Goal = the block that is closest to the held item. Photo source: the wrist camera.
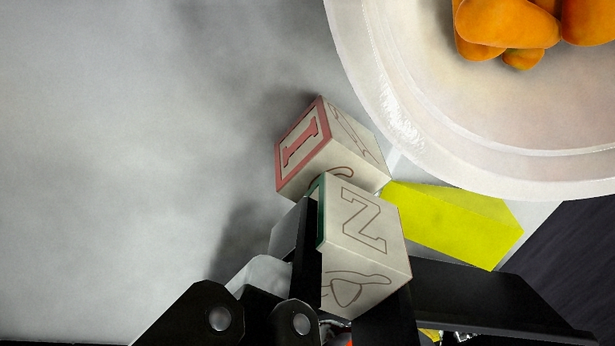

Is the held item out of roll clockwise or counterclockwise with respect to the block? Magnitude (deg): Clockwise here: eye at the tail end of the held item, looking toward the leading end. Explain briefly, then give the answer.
Across its leading end, its midline runs from (301, 198) to (372, 230)
Matched to the block, that would run from (306, 193) to (367, 234)
So it's rolled about 10° counterclockwise
Answer: counterclockwise, 10°

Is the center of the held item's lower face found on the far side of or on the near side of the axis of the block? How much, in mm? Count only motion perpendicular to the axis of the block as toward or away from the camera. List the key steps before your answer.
Leading end at (338, 214), block at (334, 186)
Gap along the axis ≈ 6.1 mm
Pushed straight on, it lands at (335, 202)
Its miss has a component of 16.3 px to the far side
Scale that way ≈ 1.97 px/mm
Offset = 16.3 / 1.97 = 8.3 mm
Answer: far side, 8.3 mm

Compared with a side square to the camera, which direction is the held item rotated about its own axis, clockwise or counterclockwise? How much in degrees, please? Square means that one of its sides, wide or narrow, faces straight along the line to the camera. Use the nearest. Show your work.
Across its leading end, its midline runs from (301, 198) to (372, 230)
Square to the camera, that would run from (296, 215) to (381, 213)
So it's rolled about 35° clockwise
Answer: clockwise, 35°

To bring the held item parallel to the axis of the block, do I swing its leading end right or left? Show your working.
Leading end at (338, 214)
20 mm back along its center line: (340, 260)
If it were straight, that would be at (348, 260)
The difference has a component of 8.0 px left
At about 3.14 px/mm, that's 8.0 / 3.14 = 2.5 mm
Its tail end leans asin(2.5 / 20) = 7° that way, so its leading end points right
Answer: left
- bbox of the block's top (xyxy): [274, 137, 393, 226]
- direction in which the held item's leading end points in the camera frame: [0.04, -0.63, 0.77]
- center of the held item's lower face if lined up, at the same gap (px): (337, 198)
